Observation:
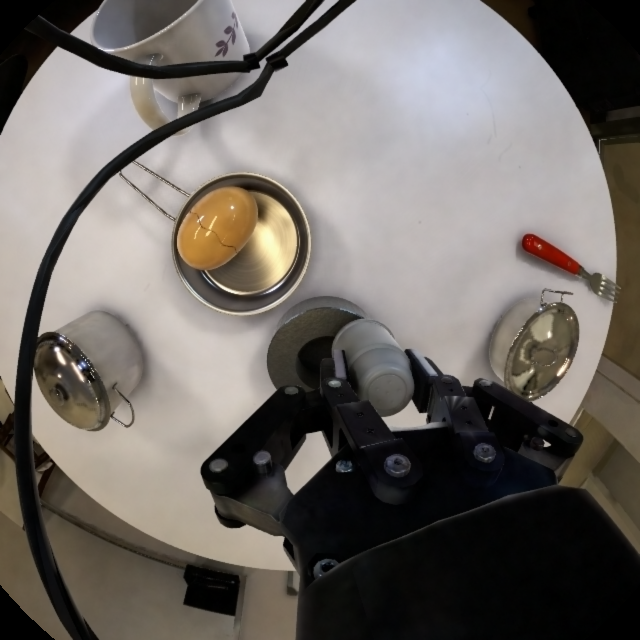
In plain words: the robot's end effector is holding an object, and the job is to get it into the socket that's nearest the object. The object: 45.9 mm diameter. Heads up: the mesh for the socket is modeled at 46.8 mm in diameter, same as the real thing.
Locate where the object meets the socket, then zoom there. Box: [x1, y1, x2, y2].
[250, 240, 470, 460]
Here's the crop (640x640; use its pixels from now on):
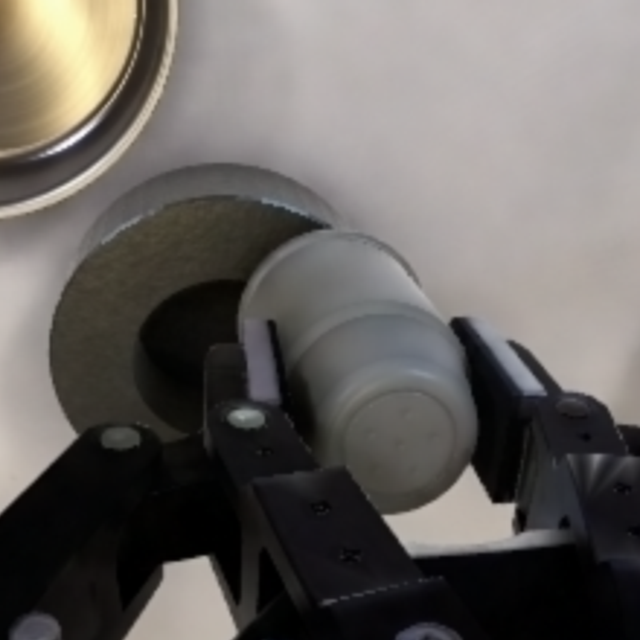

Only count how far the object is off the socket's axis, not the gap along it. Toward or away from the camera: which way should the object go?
Away from the camera

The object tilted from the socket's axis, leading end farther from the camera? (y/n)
yes

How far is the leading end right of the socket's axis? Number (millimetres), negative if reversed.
28

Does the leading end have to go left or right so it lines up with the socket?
left

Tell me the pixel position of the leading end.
[331, 320]

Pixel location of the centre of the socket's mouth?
[224, 364]

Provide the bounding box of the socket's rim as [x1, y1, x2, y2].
[131, 279, 315, 440]

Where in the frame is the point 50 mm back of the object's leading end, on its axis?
[372, 396]

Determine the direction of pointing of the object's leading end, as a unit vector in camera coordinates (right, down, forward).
[-0.01, -0.18, 0.98]

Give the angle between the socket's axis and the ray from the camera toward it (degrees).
29°

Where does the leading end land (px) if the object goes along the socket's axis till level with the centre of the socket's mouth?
[328, 310]

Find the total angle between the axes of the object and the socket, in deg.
9°
